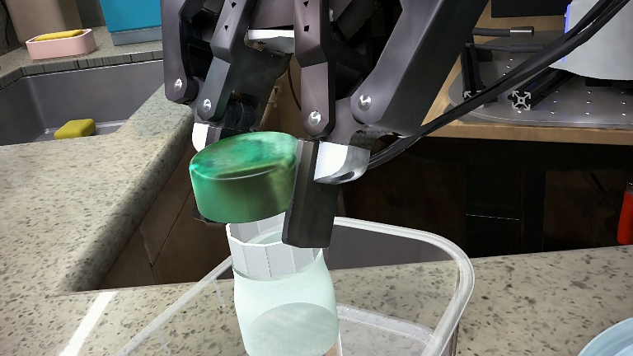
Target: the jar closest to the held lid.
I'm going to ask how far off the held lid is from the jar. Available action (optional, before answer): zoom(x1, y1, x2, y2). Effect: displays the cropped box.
zoom(150, 80, 370, 300)
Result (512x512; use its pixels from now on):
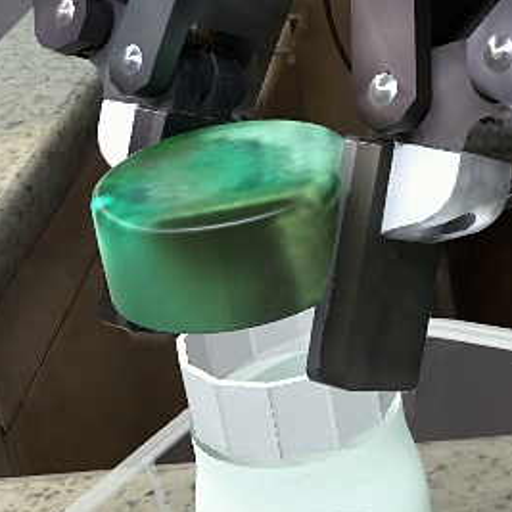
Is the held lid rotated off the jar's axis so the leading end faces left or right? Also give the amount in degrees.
0°
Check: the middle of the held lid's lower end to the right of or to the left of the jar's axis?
left
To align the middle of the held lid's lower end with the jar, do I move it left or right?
right
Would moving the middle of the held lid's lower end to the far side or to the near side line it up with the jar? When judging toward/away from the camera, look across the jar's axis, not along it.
far side
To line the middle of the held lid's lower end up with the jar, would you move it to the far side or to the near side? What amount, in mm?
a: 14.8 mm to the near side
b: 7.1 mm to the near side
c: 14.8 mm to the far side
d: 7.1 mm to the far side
d
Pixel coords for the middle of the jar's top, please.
[281, 330]
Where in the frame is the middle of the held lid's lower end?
[240, 268]
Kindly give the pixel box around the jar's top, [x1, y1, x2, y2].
[176, 280, 385, 387]
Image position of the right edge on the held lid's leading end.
[370, 243]
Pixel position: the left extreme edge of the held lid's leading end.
[108, 293]
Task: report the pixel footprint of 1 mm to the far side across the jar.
2.8
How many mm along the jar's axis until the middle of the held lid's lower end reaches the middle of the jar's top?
16.2 mm
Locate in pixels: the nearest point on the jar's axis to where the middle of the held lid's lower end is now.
[265, 244]
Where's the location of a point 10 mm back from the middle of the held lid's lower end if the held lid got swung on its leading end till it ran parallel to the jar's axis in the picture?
[229, 211]
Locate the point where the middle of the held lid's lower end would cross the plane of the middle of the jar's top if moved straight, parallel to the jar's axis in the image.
[257, 356]
